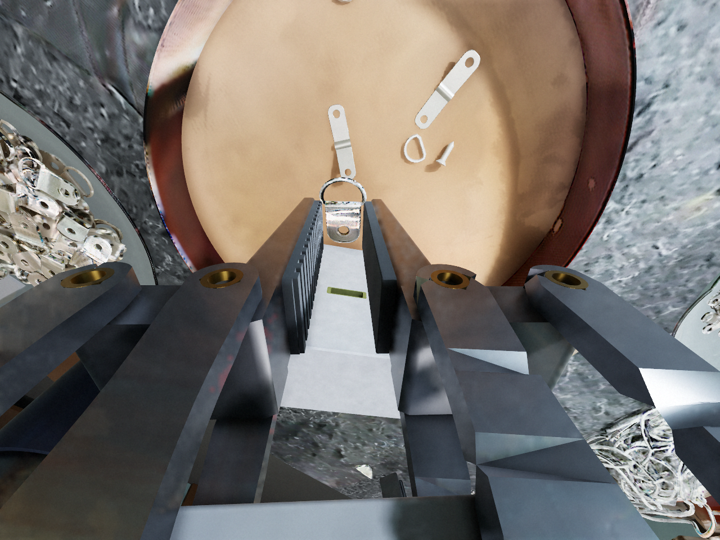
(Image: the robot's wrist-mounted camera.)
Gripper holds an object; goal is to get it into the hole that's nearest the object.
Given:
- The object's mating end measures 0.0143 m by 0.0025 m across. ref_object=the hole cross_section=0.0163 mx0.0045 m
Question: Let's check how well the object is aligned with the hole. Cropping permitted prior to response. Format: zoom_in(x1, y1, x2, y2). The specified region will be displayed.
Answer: zoom_in(210, 110, 410, 310)
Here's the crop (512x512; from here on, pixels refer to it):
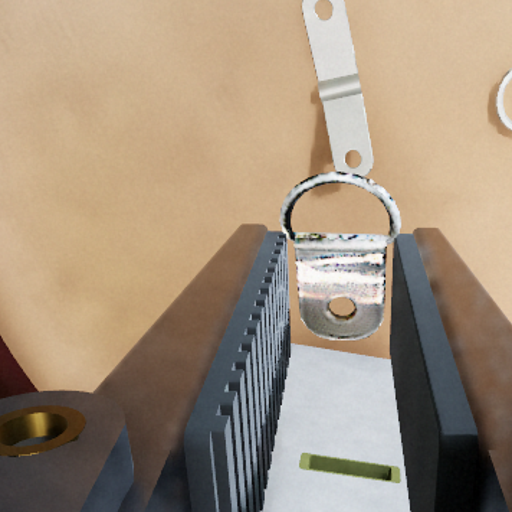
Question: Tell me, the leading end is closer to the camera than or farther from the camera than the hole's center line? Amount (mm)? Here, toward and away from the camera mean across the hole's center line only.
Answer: 0.0 mm
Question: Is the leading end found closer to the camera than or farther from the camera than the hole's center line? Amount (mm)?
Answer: 0.0 mm
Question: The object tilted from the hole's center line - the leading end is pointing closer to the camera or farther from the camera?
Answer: farther
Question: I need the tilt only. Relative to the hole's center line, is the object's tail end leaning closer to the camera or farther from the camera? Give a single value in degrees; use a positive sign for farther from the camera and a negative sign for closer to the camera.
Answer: -14
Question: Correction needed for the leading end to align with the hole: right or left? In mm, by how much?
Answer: 5.7 mm right
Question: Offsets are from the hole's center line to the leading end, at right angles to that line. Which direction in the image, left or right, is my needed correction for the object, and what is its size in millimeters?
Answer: Right, 5.7 mm
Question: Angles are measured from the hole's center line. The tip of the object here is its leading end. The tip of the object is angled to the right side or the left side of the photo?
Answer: It is angled to the right side.
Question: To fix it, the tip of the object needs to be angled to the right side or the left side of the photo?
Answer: It needs to be angled to the left side.
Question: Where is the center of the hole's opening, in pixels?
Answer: [350, 467]
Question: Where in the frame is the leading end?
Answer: [342, 339]
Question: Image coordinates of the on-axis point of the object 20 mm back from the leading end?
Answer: [340, 237]
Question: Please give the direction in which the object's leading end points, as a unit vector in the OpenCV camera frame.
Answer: [-0.03, 0.71, 0.70]
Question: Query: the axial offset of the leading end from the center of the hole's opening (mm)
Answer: 26.9
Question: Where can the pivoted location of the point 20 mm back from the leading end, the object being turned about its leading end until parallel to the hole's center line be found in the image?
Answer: [361, 227]
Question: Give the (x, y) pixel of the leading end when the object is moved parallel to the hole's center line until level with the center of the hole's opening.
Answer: [321, 462]
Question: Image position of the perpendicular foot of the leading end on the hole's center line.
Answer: [374, 345]
